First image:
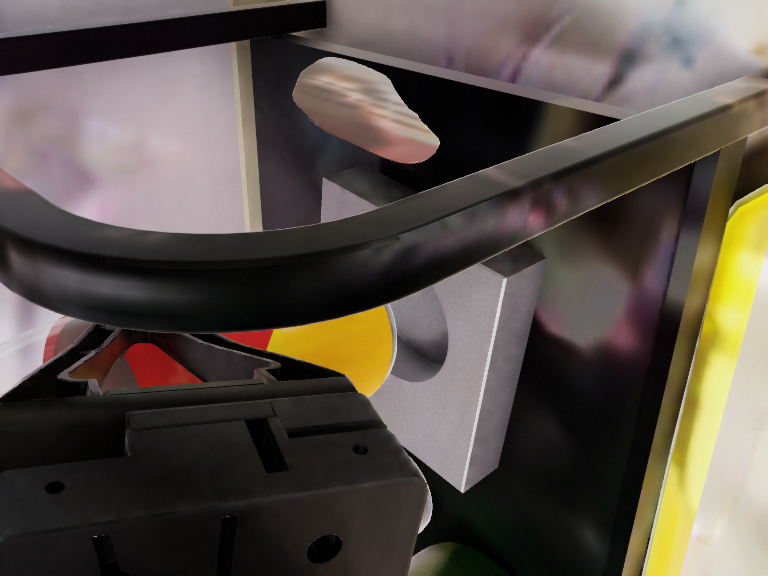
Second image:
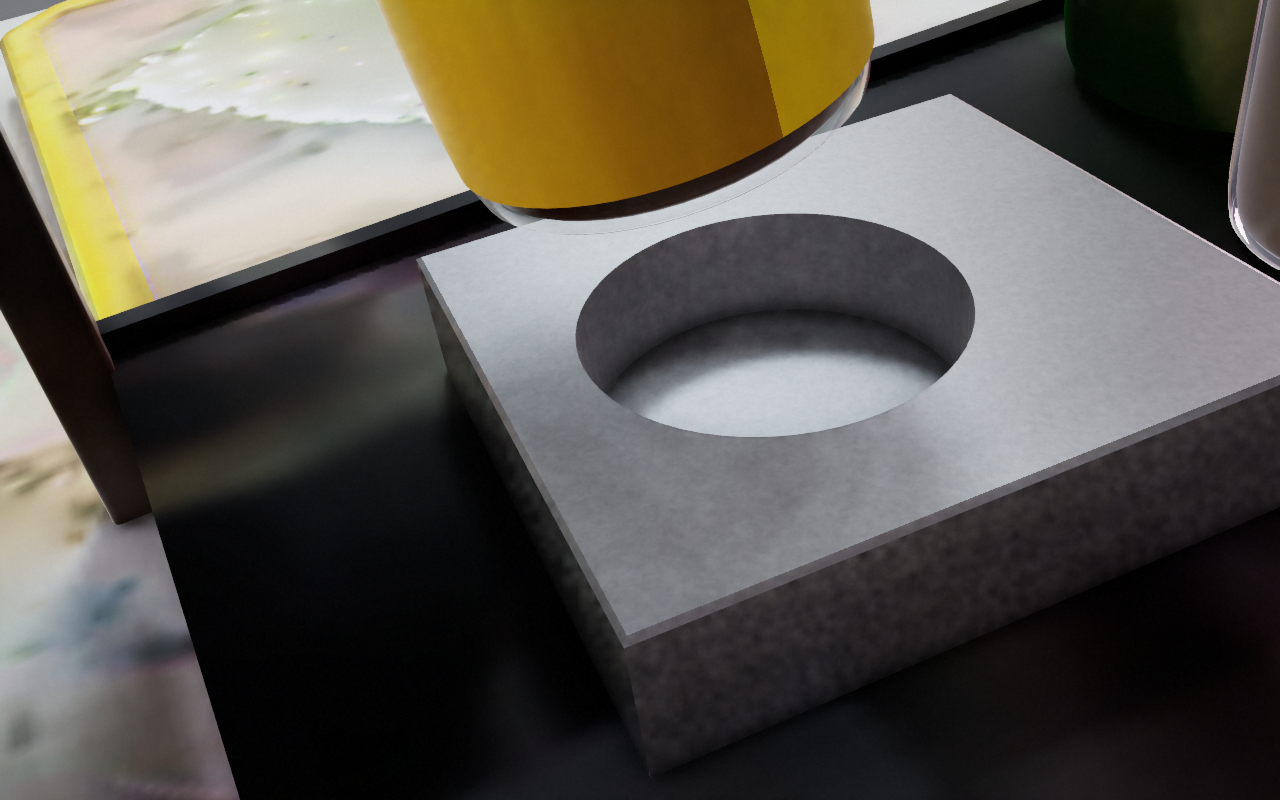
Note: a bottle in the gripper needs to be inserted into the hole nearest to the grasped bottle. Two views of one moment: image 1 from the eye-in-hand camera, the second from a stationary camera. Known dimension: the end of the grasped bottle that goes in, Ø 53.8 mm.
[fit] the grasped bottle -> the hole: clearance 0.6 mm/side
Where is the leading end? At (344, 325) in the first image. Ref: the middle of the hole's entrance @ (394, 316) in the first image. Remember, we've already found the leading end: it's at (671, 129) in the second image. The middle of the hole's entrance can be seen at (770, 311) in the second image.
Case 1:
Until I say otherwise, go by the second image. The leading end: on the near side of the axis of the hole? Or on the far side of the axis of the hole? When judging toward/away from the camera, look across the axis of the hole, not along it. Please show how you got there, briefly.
The second image: leading end at (671, 129), hole at (770, 311)
The first image: leading end at (344, 325), hole at (394, 316)
Let g be the gap along the axis, d the offset away from the second image's camera, and s the offset to the right in the second image
s ≈ -10.5 mm
In the second image it looks 23.7 mm out along the axis: 0.83 g + 0.55 d + 0.02 s = 23.7
In the first image it looks -5.0 mm across the axis (down is positive): 0.93 d + 0.37 s = -5.0
Solving: g = 29.6 mm, d = -1.2 mm
Answer: Near side
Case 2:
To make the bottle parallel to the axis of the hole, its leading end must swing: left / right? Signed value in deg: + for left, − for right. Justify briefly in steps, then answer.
Leading end at (671, 129)
10 mm back along its center line: (647, 55)
If it were straight, that would be at (662, 51)
The difference has a component of 15.4 px left
At about 8.33 px/mm, that's 15.4 / 8.33 = 1.8 mm
Its tail end leans asin(1.8 / 10) = 10° that way, so its leading end points right
Answer: 10
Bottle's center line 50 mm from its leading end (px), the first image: (232, 364)
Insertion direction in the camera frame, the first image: [0.72, -0.32, 0.62]
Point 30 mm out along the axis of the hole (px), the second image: (754, 110)
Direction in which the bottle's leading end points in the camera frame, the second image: [0.31, 0.76, 0.57]
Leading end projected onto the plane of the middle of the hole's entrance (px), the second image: (695, 323)
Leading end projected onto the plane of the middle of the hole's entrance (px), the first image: (402, 297)
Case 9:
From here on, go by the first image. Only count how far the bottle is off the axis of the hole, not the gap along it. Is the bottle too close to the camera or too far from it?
Too close
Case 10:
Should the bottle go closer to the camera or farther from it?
Farther
